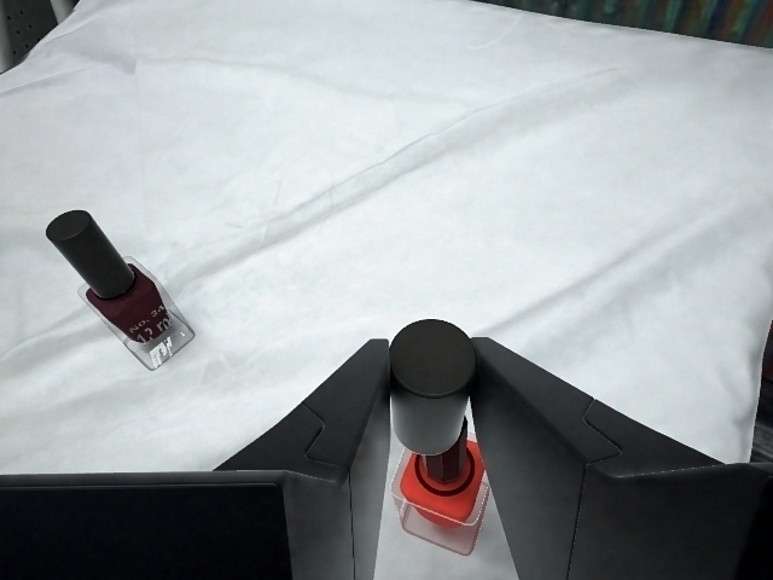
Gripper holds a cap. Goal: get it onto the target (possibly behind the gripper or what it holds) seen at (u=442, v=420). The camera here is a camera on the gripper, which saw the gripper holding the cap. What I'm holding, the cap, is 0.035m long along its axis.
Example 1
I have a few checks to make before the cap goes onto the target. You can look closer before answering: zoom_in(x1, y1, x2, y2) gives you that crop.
zoom_in(310, 270, 540, 500)
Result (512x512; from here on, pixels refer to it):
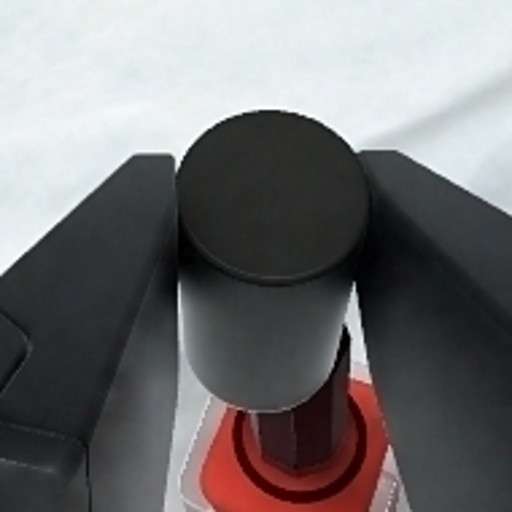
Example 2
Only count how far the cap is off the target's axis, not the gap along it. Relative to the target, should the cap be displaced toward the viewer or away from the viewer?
Away from the viewer
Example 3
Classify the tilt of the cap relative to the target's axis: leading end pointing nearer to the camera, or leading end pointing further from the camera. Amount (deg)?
further, 4.3 deg
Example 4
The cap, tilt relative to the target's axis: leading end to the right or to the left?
left
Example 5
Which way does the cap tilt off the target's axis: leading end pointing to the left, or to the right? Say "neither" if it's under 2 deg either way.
left
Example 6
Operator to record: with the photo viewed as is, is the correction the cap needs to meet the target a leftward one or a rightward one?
Rightward
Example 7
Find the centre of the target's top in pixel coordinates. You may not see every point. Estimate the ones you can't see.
(295, 334)
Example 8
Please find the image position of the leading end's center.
(259, 337)
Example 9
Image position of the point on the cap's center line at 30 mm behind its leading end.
(270, 214)
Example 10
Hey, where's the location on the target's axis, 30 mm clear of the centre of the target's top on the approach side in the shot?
(290, 199)
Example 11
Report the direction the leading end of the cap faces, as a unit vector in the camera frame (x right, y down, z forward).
[0.04, 0.57, 0.82]
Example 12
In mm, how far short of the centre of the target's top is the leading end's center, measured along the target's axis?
6.2 mm
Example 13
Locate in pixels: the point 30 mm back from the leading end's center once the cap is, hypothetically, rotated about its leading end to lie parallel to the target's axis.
(246, 193)
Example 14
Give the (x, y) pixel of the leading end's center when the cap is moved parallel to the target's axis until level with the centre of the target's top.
(262, 360)
